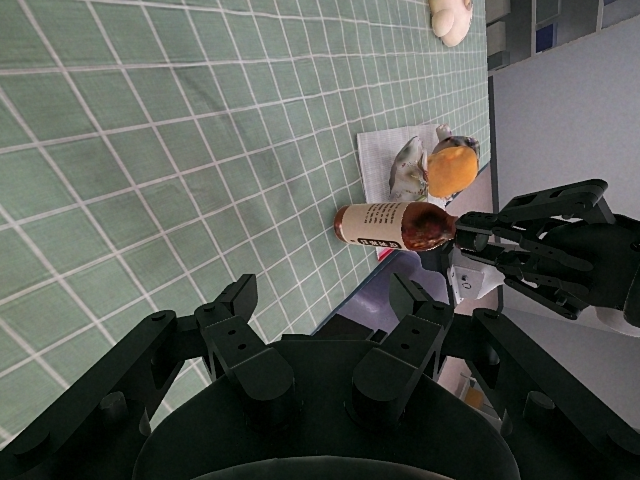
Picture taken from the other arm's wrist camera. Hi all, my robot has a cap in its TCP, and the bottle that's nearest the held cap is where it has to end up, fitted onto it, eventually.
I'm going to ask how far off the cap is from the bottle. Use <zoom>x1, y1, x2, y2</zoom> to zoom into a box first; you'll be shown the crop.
<zoom>420, 200, 520, 300</zoom>
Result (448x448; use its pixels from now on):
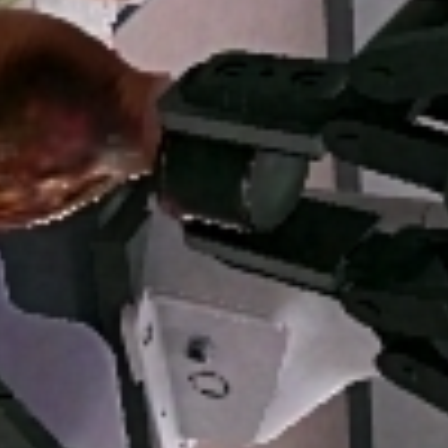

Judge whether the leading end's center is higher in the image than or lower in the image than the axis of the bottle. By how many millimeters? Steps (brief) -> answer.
Leading end at [191, 156], bottle at [162, 124]
Gap along the axis ≈ 4.7 mm
Pushed straight on, it lands at [171, 155]
Its miss has a component of 30.9 px toward the bottom of the picture
Scale that way ≈ 3.88 px/mm
Offset = 30.9 / 3.88 = 8.0 mm
So: lower, 8.0 mm

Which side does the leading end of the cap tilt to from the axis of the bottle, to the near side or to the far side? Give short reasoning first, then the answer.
If it were straight, the cap would be seen about 73° from end-on
It's seen about 62° from end-on
Its rear end leans 73 - 62 = 11° to the near side, so its leading end points to the far side
So: far side
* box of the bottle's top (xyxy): [142, 72, 180, 175]
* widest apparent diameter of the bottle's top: 103 px
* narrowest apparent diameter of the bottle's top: 38 px
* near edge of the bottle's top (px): [142, 122]
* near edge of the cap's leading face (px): [154, 153]
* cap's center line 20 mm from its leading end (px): [275, 172]
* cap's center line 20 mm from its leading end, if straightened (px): [283, 161]
